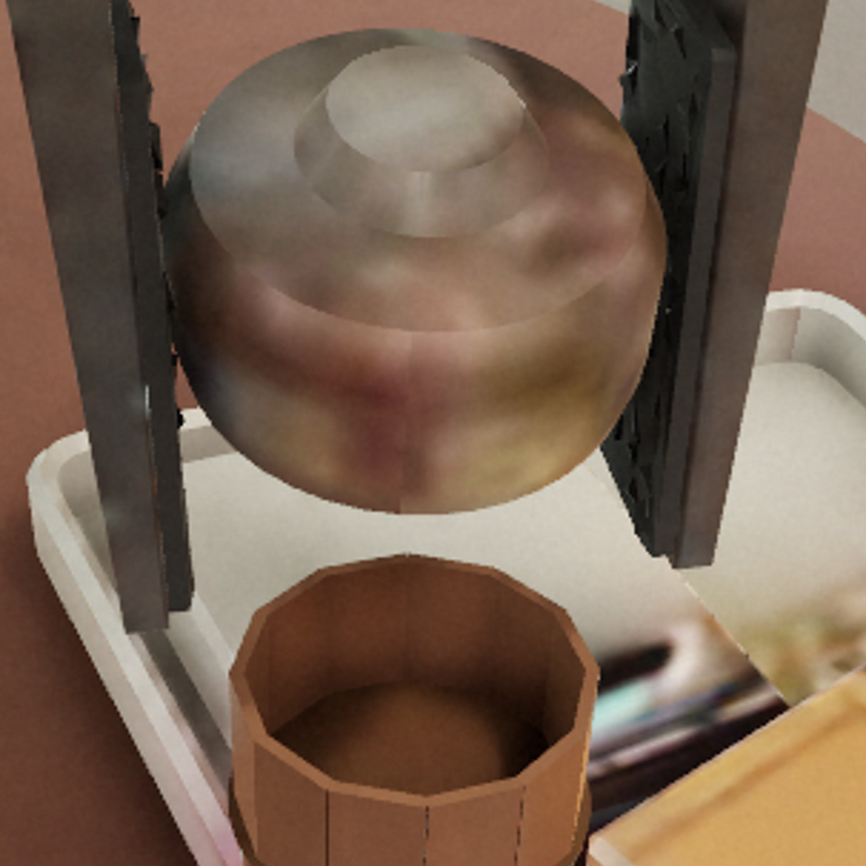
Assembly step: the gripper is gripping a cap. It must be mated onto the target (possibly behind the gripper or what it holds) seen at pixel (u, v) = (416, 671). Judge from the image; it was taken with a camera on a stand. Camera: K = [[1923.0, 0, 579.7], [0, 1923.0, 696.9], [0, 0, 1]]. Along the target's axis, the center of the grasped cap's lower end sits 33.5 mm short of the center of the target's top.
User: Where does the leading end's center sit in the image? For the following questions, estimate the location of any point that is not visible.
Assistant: (409, 344)

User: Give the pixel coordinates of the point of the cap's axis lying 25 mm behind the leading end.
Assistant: (424, 119)

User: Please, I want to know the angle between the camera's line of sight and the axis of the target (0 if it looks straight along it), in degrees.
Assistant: 47 degrees

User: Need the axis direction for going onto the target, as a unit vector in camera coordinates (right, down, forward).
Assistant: [-0.09, 0.72, 0.69]

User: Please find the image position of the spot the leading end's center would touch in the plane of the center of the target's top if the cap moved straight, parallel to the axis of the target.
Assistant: (399, 620)

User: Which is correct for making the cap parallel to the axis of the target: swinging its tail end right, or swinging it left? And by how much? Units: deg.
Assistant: left, 1 degree

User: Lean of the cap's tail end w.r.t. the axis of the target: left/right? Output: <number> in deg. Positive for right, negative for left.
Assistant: 1

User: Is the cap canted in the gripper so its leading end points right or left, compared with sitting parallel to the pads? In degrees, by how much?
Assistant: 0 degrees

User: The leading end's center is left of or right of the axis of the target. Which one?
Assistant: left

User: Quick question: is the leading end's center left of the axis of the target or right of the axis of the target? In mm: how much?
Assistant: left, 2 mm

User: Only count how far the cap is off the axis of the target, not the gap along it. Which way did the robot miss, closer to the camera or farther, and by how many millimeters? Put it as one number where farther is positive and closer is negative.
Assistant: +8 mm

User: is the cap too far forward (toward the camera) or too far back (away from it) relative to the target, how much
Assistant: too far back, 8 mm

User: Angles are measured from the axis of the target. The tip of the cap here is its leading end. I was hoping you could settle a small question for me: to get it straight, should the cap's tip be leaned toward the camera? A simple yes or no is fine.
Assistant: Yes

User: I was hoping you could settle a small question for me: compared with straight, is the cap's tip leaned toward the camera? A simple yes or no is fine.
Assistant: No
